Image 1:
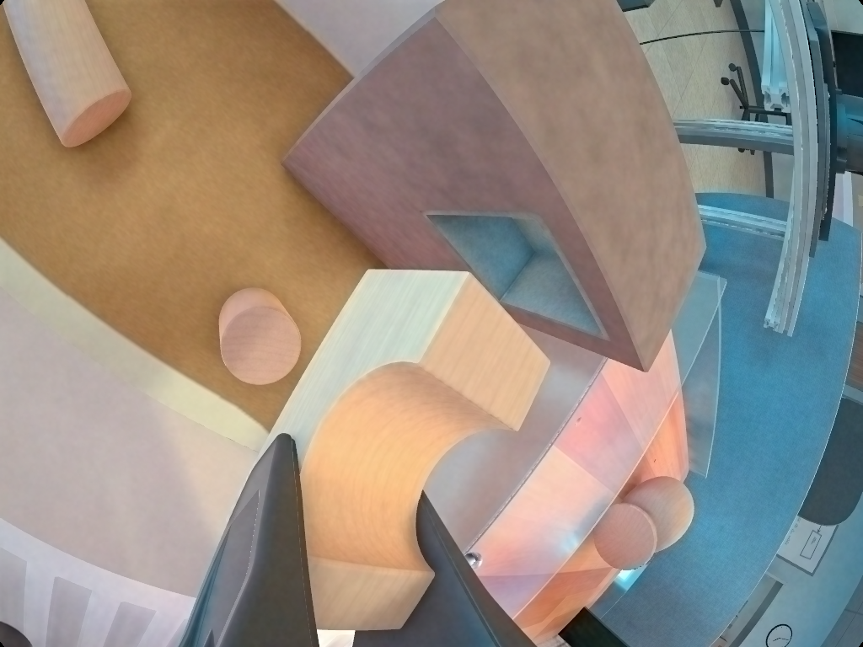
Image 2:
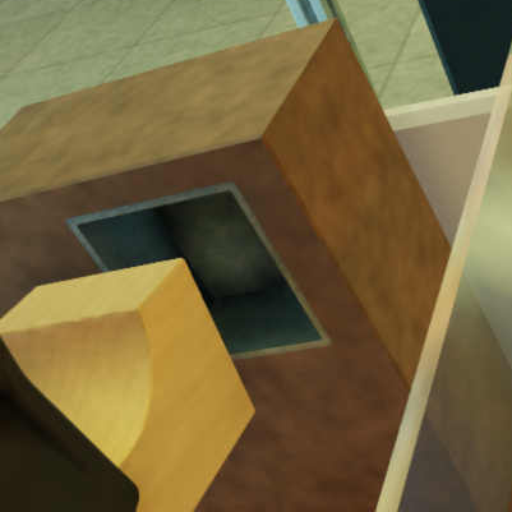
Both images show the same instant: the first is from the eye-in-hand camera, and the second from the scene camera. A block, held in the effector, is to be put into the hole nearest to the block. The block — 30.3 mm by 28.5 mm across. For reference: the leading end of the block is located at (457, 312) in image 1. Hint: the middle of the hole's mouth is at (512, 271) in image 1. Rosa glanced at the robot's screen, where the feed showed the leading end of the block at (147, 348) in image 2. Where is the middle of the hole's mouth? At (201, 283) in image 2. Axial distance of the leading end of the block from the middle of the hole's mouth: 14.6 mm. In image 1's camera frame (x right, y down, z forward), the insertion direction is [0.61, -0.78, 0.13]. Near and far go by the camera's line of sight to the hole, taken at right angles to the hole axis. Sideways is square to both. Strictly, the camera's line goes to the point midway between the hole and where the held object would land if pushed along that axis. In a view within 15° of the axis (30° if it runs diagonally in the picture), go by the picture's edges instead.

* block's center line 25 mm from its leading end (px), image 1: (393, 427)
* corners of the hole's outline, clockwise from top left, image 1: (425, 214), (535, 218), (603, 336), (499, 301)
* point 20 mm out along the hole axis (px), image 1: (455, 347)
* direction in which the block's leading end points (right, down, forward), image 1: [0.48, -0.84, 0.24]
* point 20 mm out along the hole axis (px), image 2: (151, 365)
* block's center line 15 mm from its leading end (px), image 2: (101, 403)
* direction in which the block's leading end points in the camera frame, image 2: [0.19, -0.45, 0.88]
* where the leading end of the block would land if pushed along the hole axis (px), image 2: (183, 290)
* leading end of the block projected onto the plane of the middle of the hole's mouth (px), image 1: (500, 257)
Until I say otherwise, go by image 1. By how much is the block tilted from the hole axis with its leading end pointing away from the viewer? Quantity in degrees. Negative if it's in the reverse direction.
6
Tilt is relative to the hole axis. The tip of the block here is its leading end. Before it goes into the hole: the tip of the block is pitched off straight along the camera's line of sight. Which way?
Away from the lens
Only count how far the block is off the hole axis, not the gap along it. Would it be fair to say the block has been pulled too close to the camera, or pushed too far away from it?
pulled
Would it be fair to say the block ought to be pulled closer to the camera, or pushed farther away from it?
pushed
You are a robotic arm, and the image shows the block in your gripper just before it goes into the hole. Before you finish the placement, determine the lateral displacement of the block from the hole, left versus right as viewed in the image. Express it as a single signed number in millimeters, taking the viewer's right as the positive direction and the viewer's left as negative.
-3.8 mm
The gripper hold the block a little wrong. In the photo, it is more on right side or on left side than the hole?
Left side
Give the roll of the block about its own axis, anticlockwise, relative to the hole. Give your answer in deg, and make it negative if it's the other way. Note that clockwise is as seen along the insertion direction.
-2
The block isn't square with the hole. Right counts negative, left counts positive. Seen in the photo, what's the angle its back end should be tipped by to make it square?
9°
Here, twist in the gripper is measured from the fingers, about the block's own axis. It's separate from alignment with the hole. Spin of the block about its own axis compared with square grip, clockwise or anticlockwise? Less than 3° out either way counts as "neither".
clockwise
